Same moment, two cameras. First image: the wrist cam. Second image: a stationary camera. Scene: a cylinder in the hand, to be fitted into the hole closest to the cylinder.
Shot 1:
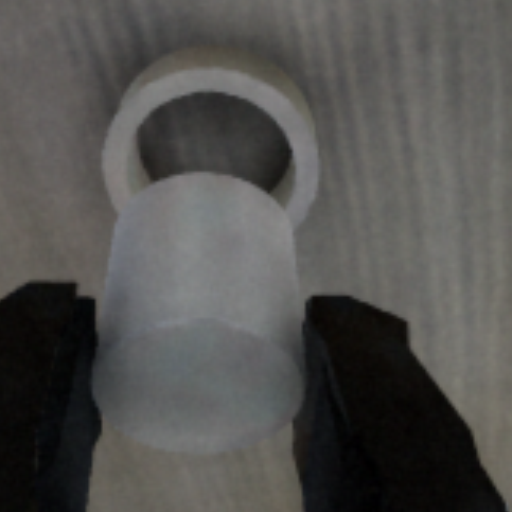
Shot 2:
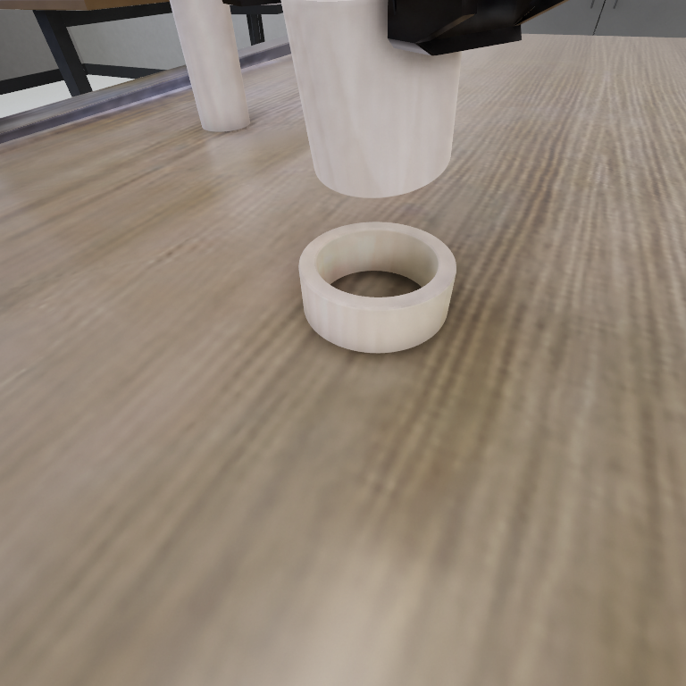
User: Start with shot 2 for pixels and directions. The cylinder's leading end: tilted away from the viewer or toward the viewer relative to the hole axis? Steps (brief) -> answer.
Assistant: If it were straight, the cylinder would be seen about 71° from end-on
It's seen about 60° from end-on
Its back end leans 71 - 60 = 11° toward the viewer, so its leading end points away from the viewer
So: Away

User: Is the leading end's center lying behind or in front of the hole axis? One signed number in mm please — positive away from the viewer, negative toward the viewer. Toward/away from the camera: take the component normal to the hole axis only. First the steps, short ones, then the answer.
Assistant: Shot 2: leading end at (380, 157), hole at (376, 258)
Shot 1: leading end at (203, 243), hole at (210, 174)
Let g be the gap along the axis, d the offset away from shot 2's camera, and s the offset to the right in shot 2
s ≈ 0.0 mm
In shot 2 it looks 21.1 mm out along the axis: 0.84 g + 0.54 d = 21.1
In shot 1 it looks 11.3 mm out along the axis: 0.43 g - 0.65 d - 0.63 s = 11.3
Solving: g = 25.5 mm, d = -0.5 mm
So: -0.5

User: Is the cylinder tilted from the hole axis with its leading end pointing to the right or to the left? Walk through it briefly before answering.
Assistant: Leading end at (380, 157)
20 mm back along its center line: (375, 44)
If it were straight, that would be at (385, 38)
The difference has a component of 9.5 px to the left
At about 5.77 px/mm, that's 9.5 / 5.77 = 1.6 mm
Its back end leans asin(1.6 / 20) = 5° that way, so its leading end points to the right
So: Right

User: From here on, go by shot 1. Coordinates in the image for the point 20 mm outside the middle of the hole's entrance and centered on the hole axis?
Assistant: (203, 225)

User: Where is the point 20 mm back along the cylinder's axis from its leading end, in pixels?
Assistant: (201, 337)

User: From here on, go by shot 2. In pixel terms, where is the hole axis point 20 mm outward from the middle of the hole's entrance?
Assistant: (379, 181)

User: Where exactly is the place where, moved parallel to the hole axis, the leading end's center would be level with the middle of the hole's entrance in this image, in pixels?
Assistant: (376, 259)

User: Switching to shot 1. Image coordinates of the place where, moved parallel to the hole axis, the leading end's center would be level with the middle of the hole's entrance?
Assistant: (212, 176)

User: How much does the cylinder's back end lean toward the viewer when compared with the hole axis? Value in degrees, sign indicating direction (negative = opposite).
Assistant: -11

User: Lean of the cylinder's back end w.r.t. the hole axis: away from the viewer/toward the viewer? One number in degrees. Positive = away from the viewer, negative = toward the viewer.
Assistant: 11
